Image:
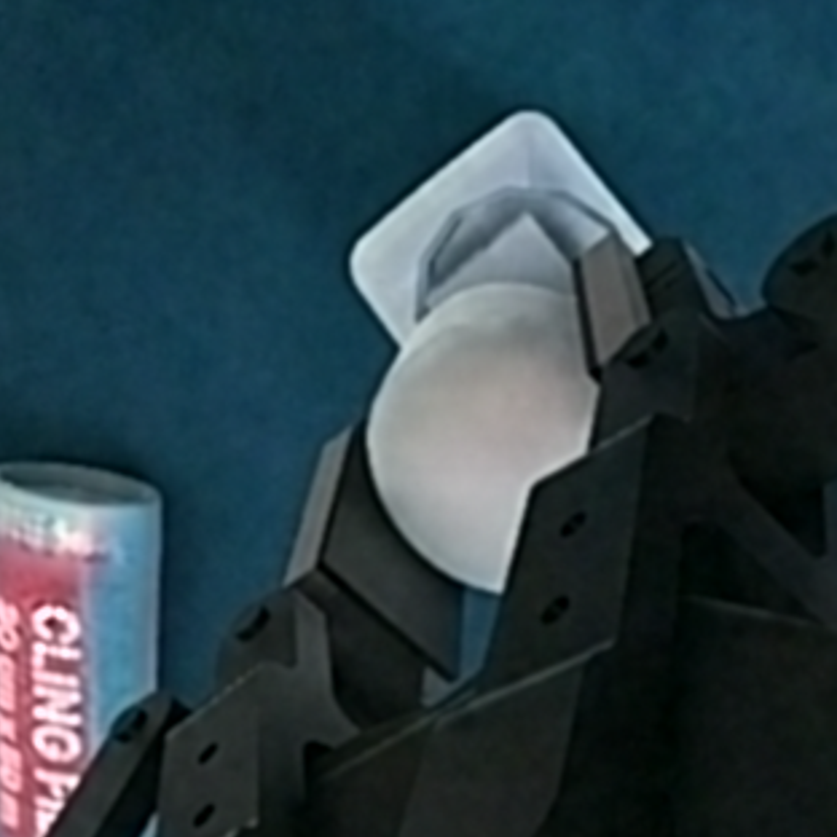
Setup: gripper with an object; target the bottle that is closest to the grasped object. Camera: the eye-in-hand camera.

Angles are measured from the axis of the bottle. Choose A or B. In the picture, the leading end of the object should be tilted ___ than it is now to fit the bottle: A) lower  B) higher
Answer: A

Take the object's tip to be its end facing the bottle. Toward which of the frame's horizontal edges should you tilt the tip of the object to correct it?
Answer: Toward the bottom edge

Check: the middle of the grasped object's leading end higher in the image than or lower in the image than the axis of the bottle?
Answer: lower

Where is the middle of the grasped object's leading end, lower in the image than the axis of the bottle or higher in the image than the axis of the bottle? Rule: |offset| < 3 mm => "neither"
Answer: lower

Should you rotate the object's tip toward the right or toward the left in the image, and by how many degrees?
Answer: Toward the left, 5°

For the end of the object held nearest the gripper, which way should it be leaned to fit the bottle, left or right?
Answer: right

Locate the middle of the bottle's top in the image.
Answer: (527, 300)

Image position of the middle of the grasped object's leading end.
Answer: (522, 416)

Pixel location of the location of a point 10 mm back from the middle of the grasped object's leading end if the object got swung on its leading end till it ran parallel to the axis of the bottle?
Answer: (520, 431)

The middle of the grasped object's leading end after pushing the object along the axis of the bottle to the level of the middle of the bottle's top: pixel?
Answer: (523, 400)
